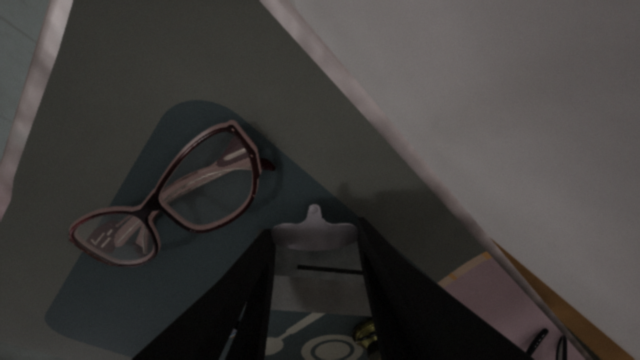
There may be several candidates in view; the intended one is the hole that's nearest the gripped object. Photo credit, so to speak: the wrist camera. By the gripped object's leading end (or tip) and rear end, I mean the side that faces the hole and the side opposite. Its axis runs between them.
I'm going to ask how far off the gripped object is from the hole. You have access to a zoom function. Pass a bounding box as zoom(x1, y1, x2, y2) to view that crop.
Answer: zoom(230, 110, 480, 360)
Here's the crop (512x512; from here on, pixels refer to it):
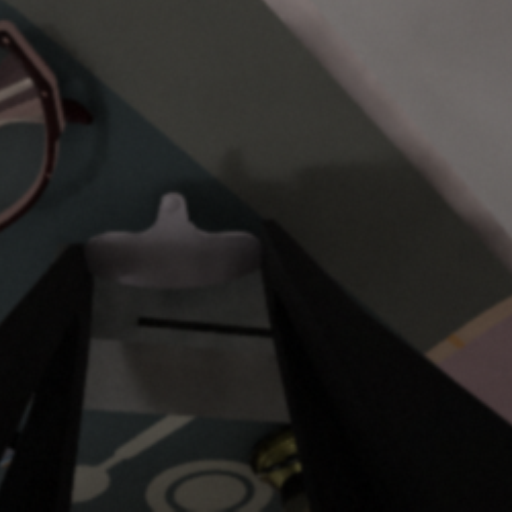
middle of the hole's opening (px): [215, 328]
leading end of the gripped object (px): [172, 286]
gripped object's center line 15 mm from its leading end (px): [172, 238]
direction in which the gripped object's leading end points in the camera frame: [-0.02, 0.90, 0.43]
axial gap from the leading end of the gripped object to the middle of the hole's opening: 20.3 mm
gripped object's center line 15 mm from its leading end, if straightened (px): [182, 239]
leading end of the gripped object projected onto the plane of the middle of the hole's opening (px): [161, 341]
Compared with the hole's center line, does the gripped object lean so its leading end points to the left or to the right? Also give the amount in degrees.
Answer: 8 degrees right
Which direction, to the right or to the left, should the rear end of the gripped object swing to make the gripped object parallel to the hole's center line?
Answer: right
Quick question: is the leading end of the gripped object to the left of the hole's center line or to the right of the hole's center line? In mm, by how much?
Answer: 13.8 mm left
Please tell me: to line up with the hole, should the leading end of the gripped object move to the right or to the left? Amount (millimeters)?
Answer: 13.8 mm right
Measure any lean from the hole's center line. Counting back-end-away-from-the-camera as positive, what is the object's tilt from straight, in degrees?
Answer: -2 degrees
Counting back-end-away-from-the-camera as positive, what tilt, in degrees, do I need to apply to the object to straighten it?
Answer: 2 degrees
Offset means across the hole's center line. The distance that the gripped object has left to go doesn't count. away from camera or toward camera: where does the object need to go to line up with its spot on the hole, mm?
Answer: away from camera, 9.4 mm
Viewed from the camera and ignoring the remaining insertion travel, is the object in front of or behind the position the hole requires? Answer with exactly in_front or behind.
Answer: in_front
